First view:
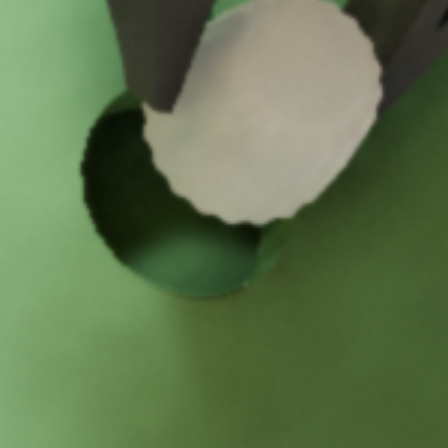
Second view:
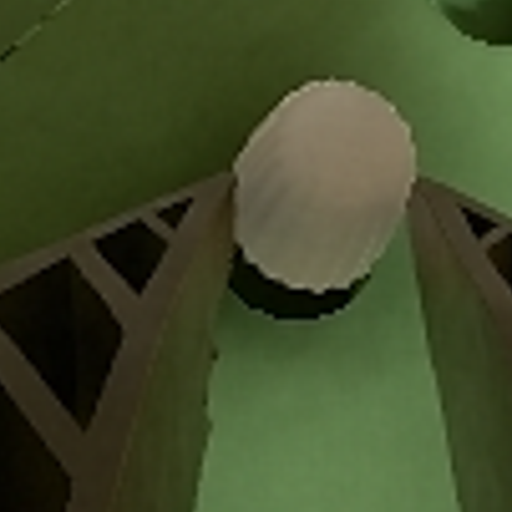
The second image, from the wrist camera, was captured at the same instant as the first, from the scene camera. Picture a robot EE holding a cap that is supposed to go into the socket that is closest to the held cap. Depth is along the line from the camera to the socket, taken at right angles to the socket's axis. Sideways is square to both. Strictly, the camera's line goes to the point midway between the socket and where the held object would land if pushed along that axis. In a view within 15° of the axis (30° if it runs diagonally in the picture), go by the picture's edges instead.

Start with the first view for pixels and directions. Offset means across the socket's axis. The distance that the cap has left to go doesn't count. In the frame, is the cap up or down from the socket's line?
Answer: It's up from the line in the frame.
